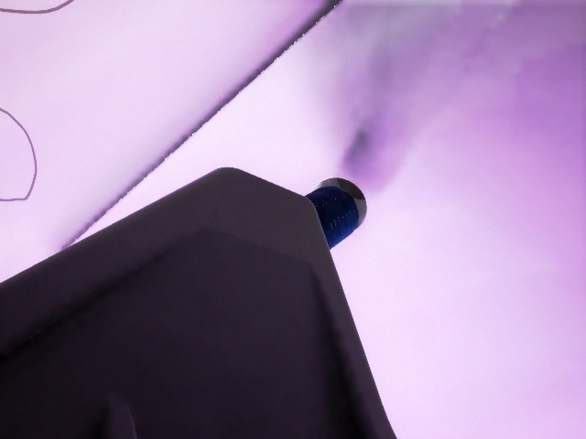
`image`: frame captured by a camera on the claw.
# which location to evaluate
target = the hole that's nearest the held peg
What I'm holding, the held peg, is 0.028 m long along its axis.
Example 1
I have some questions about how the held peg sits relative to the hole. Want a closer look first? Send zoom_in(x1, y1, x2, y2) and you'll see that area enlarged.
zoom_in(270, 140, 410, 280)
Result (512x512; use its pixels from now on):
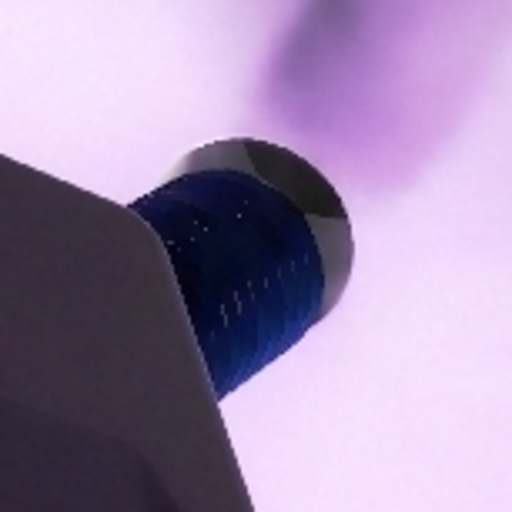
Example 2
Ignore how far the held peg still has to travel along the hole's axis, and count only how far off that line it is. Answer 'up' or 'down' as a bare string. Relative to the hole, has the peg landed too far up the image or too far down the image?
up
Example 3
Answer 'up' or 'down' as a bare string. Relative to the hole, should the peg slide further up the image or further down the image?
down
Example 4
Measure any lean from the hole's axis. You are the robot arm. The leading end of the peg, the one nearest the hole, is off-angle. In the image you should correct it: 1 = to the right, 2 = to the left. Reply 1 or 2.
2
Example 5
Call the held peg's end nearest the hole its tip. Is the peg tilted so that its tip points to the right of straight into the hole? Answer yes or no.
yes
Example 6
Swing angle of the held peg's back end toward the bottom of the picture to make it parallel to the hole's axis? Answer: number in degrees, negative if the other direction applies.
7
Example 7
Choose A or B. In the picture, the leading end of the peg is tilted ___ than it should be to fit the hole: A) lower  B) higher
A
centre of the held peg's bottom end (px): (230, 265)
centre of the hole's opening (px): (247, 241)
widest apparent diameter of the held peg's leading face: 206 px
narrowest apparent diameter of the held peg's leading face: 180 px
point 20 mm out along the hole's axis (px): (80, 458)
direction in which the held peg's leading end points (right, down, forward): [0.46, -0.27, 0.85]
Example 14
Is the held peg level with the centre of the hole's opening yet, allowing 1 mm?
no
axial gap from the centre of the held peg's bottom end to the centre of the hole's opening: 7.1 mm
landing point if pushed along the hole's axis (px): (281, 199)
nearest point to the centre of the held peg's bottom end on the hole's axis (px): (195, 309)
